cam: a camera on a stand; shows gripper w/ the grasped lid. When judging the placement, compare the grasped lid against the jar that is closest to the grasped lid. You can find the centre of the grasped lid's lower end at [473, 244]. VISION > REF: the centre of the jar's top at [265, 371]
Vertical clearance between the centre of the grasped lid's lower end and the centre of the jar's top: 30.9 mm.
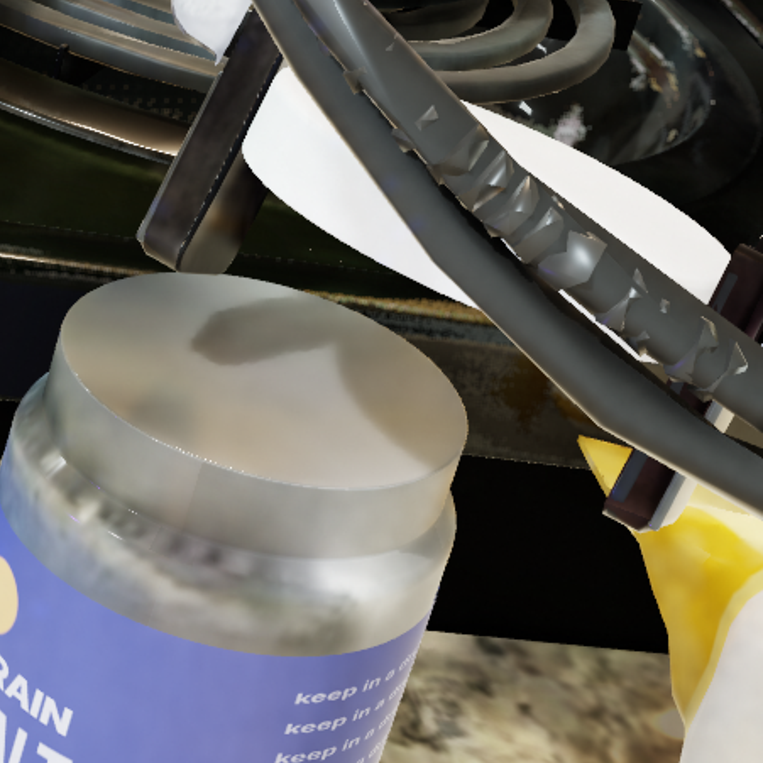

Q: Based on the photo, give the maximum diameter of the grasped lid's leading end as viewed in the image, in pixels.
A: 505
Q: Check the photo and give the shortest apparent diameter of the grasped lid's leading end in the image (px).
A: 111
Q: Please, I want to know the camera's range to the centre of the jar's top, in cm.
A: 39.1 cm
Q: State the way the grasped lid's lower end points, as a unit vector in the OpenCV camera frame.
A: [-0.38, 0.89, 0.26]
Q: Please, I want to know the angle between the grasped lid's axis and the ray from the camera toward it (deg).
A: 78
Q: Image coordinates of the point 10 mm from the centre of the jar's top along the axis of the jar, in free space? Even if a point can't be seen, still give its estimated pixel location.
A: [284, 308]
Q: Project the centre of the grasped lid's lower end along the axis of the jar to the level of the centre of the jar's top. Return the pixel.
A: [408, 447]
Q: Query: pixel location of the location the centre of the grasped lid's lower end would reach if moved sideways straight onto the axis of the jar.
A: [324, 171]
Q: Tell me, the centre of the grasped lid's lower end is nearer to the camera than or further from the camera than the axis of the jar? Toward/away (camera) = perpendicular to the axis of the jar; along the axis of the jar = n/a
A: Nearer
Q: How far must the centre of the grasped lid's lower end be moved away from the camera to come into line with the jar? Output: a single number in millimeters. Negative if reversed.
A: 9.2
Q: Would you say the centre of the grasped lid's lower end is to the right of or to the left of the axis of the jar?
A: Right
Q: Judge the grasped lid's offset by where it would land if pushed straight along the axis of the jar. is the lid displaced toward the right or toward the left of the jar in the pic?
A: toward the right
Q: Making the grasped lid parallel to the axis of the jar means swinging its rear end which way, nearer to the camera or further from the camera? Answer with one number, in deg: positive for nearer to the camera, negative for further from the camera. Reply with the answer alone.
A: 10
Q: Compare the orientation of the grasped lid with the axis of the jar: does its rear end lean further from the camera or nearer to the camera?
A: Further
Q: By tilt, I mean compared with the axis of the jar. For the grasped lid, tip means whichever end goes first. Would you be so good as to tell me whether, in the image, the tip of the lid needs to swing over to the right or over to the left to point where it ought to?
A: It needs to swing 7° over to the right.
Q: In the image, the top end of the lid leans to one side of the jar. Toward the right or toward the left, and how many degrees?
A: Toward the right, 7°
